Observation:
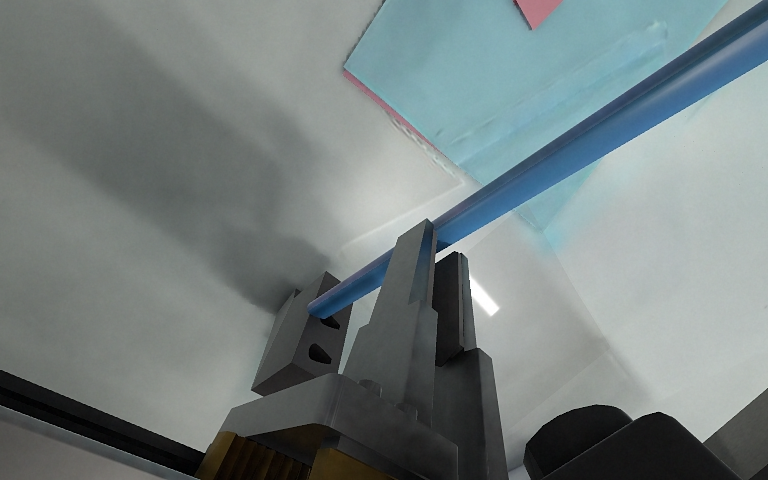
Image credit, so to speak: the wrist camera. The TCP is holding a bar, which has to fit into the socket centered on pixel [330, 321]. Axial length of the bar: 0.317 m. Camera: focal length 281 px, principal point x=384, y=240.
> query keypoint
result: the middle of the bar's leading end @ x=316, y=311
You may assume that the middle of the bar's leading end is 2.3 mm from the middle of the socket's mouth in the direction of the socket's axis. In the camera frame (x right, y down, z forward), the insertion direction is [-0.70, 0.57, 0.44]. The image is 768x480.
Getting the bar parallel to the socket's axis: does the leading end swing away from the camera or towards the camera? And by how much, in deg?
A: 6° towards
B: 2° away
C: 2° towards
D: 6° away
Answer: A

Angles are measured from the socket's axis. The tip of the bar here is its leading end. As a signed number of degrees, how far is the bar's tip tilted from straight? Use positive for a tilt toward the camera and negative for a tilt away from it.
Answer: -6°
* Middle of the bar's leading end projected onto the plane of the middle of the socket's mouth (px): x=314, y=313

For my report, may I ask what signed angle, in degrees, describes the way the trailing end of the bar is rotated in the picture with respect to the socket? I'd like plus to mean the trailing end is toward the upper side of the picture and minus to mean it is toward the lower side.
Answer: -4°

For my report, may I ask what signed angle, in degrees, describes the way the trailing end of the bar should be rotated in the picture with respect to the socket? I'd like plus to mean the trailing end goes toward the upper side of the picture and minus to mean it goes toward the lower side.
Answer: +4°
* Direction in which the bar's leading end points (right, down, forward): [-0.69, 0.49, 0.54]
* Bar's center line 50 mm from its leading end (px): x=372, y=276

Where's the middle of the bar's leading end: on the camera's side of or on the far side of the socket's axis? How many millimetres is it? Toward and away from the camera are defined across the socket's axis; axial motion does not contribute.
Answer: Camera's side, 7.0 mm

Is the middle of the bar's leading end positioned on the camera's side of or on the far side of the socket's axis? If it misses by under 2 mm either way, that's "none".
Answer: Camera's side
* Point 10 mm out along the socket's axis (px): x=340, y=314
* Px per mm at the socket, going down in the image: 1.6
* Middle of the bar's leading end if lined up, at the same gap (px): x=332, y=319
